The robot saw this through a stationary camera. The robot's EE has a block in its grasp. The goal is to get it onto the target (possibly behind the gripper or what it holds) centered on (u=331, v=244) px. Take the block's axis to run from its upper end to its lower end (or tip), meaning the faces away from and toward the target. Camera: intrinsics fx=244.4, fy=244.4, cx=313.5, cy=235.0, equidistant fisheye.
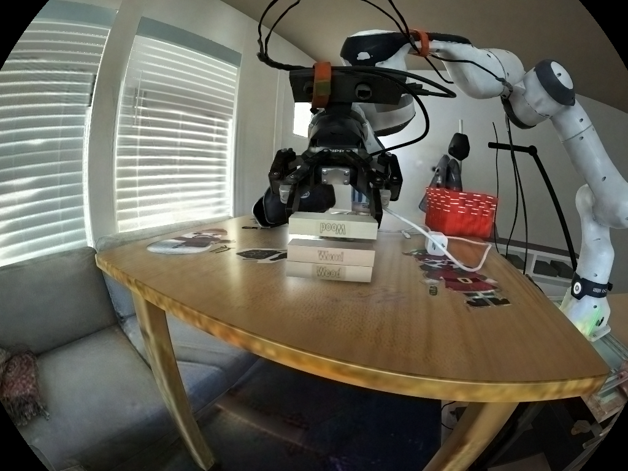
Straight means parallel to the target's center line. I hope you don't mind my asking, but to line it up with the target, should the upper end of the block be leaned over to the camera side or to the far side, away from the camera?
Far side
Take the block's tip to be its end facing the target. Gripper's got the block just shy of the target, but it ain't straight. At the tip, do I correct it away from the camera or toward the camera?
Toward
